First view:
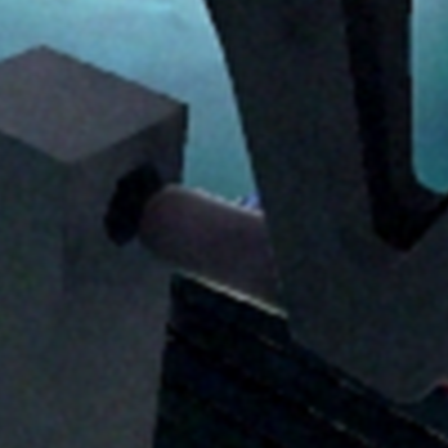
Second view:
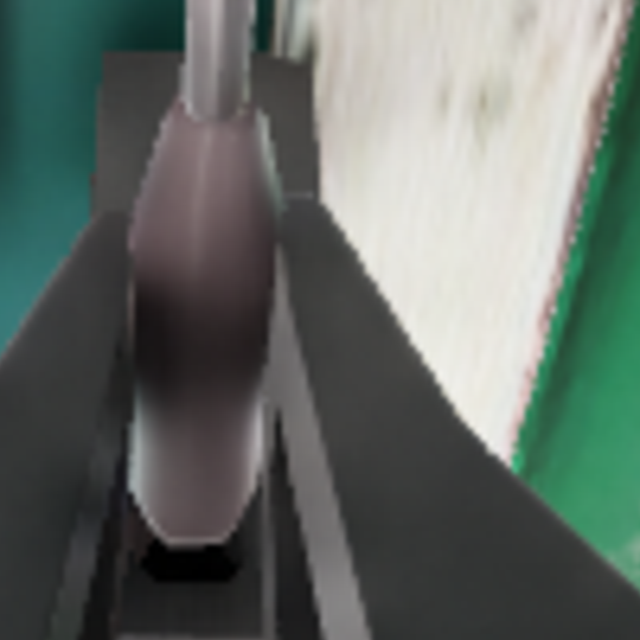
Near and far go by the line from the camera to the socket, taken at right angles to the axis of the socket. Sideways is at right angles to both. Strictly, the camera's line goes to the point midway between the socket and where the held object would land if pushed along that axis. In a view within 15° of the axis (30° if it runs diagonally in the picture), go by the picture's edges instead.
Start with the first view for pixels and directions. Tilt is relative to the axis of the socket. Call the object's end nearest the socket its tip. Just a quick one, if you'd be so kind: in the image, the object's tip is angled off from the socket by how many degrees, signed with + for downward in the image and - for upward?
+5°
